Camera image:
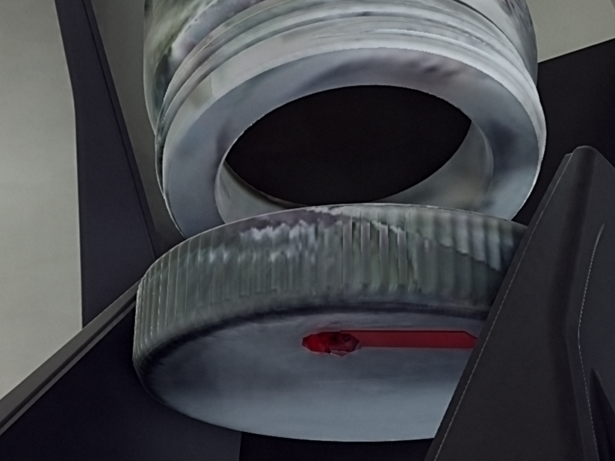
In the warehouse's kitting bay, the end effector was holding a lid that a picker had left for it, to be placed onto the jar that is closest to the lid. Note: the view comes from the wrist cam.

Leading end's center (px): (365, 299)
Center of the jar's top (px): (354, 186)
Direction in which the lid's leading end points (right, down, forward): [0.00, -0.91, 0.41]
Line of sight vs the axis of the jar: 50°
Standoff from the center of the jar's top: 11.5 mm
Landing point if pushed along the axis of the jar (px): (354, 222)
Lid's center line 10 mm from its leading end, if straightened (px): (376, 373)

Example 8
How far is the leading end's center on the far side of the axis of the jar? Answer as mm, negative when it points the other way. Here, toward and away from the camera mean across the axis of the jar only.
6.9

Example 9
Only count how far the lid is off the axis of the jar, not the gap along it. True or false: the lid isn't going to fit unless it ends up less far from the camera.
True

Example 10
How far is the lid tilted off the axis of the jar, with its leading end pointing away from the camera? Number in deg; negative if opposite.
-13

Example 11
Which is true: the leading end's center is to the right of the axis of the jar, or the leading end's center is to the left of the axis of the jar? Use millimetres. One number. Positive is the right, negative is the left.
-0.7

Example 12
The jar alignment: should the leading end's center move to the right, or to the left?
Right

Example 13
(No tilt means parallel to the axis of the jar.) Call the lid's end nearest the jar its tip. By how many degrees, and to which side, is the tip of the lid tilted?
7° to the right

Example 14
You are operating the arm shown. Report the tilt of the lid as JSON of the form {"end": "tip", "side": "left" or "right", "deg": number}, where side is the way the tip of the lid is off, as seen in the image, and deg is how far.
{"end": "tip", "side": "right", "deg": 7}
